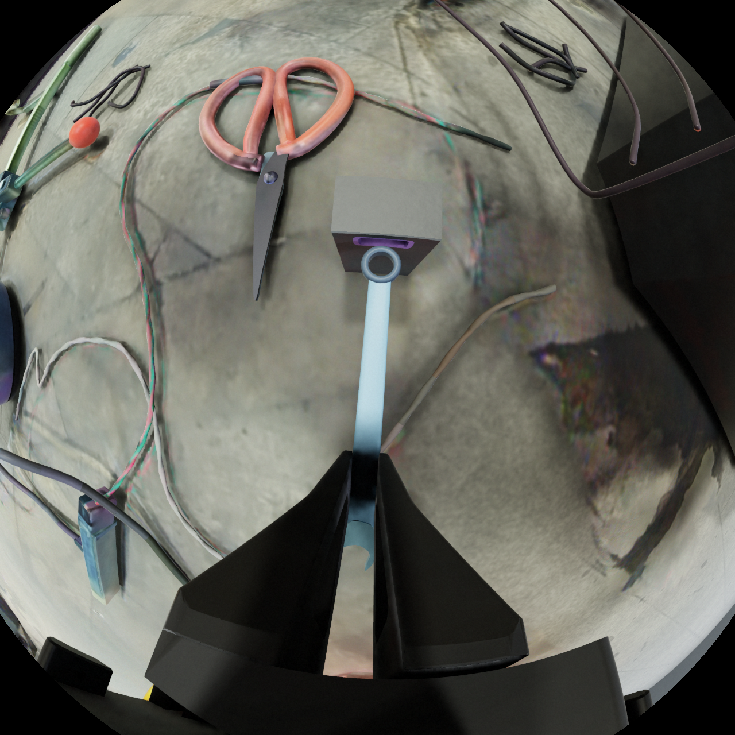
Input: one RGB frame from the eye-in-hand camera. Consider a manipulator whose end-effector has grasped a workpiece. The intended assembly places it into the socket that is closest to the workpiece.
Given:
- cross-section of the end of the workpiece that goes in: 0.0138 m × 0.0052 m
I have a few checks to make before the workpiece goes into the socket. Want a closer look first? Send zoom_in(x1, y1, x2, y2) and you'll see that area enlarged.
zoom_in(270, 180, 480, 390)
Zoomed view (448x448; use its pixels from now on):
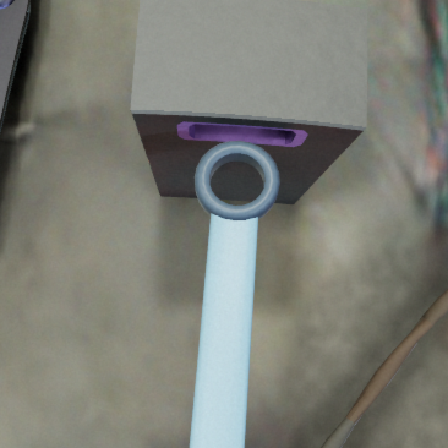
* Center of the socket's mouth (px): (241, 134)
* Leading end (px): (239, 143)
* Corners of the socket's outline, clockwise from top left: (188, 123), (298, 131), (290, 145), (189, 138)
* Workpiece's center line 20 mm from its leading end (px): (231, 260)
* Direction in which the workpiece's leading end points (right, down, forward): [0.08, -1.00, -0.04]
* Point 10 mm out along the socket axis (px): (238, 189)
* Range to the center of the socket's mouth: 11.6 cm
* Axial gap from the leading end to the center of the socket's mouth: 3.2 mm
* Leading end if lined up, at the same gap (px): (240, 151)
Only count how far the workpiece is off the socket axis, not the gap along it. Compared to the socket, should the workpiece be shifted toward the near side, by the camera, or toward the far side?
Toward the far side, 5.5 mm.
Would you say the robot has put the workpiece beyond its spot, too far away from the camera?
No
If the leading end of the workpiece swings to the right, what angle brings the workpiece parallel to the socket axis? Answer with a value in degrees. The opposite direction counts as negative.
-1
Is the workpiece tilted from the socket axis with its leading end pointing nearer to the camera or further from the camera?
Further
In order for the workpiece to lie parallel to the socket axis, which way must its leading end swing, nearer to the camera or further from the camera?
Nearer
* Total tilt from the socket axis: 6 deg
